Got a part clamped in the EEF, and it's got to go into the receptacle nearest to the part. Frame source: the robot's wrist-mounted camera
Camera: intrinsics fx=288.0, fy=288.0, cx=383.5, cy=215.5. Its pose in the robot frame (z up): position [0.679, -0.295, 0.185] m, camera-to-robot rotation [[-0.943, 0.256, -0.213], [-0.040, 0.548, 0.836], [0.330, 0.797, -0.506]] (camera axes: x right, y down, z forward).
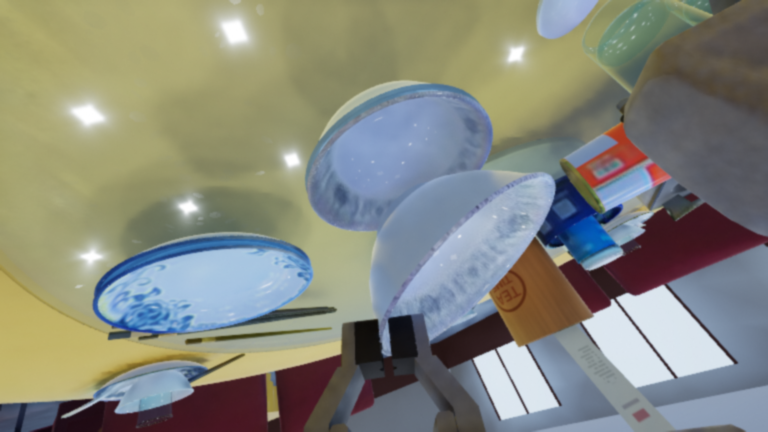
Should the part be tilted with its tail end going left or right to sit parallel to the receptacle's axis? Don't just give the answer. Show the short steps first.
Leading end at (411, 218)
30 mm back along its center line: (447, 252)
If it were straight, that would be at (432, 263)
The difference has a component of 18.5 px right
At about 1.91 px/mm, that's 18.5 / 1.91 = 9.7 mm
Its tail end leans asin(9.7 / 30) = 19° that way, so its leading end points left
Answer: left

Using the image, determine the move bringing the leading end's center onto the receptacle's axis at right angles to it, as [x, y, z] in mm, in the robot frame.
[-4.3, -7.7, 0.0]

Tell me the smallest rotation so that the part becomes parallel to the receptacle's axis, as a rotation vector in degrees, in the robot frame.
[-10, 16, 0]

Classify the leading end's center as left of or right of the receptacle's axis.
left

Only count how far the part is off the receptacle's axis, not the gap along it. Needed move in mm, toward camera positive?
5.6 mm

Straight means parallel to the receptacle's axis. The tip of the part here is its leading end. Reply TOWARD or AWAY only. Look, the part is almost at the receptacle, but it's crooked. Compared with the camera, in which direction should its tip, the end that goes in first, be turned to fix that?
TOWARD

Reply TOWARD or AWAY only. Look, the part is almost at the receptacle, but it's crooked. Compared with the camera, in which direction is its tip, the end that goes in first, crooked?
AWAY

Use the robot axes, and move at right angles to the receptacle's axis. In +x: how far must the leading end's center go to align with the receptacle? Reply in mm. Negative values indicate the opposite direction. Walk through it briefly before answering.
Move right ≈ 6.8 mm, along [-0.93, -0.36, 0.00]
Move away from the camera ≈ -5.6 mm, along [-0.36, 0.93, 0.00]
x: 6.8 × -0.93 + -5.6 × -0.36 = -4.3 mm
Answer: -4.3
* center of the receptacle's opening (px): (404, 178)
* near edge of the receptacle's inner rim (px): (374, 111)
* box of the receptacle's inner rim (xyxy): [312, 97, 489, 229]
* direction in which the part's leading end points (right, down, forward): [-0.58, -0.59, 0.56]
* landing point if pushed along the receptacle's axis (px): (397, 188)
